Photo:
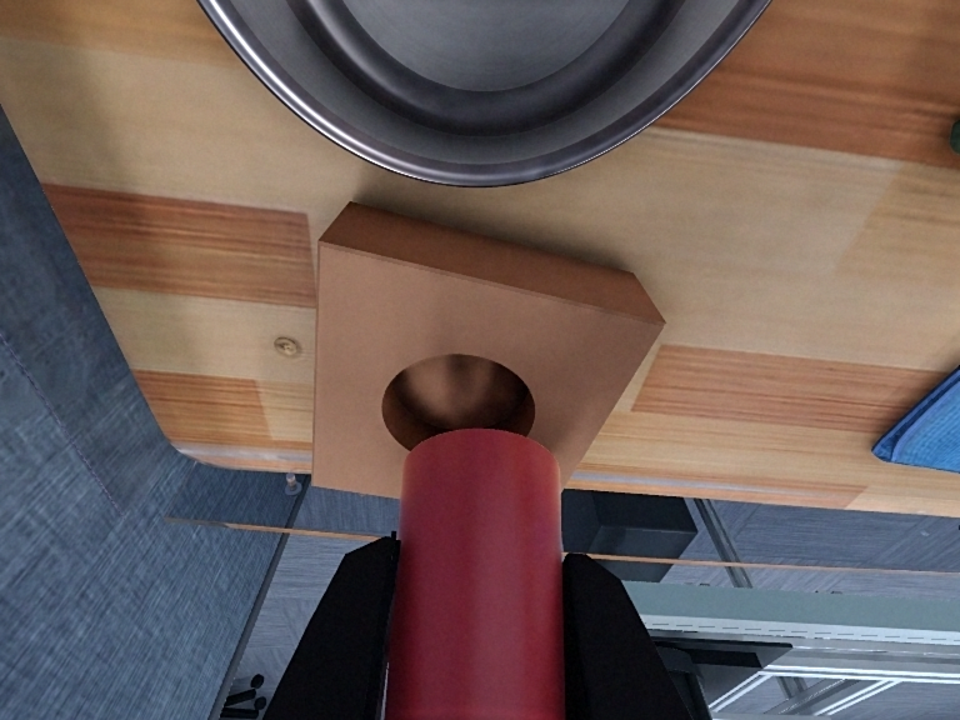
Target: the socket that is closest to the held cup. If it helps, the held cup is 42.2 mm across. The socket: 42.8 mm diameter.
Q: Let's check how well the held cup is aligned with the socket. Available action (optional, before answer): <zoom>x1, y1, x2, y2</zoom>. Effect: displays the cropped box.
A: <zoom>220, 140, 800, 720</zoom>
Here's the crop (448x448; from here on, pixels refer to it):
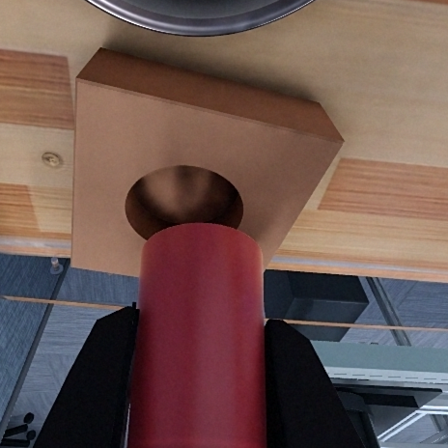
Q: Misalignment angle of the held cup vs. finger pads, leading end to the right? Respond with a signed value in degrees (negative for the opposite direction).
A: 0
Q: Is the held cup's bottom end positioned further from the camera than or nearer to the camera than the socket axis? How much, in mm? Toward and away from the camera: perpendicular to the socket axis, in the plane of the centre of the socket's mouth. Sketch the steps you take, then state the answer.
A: Leading end at (201, 259), socket at (184, 212)
Gap along the axis ≈ 13.3 mm
Pushed straight in, it lands at (201, 231)
Its miss has a component of 17.8 px further from the camera
Scale that way ≈ 1.88 px/mm
Offset = 17.8 / 1.88 = 9.5 mm
Final answer: further, 9.5 mm
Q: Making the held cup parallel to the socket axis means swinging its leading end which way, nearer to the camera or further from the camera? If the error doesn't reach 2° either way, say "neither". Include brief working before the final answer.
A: Leading end at (201, 259)
30 mm back along its center line: (199, 353)
If it were straight, that would be at (201, 349)
The difference has a component of 5.0 px further from the camera
At about 1.65 px/mm, that's 5.0 / 1.65 = 3.0 mm
Its back end leans asin(3.0 / 30) = 6° that way, so its leading end points nearer to the camera
Final answer: further
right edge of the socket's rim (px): (243, 214)
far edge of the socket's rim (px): (184, 250)
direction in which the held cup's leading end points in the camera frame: [0.02, -0.68, 0.73]
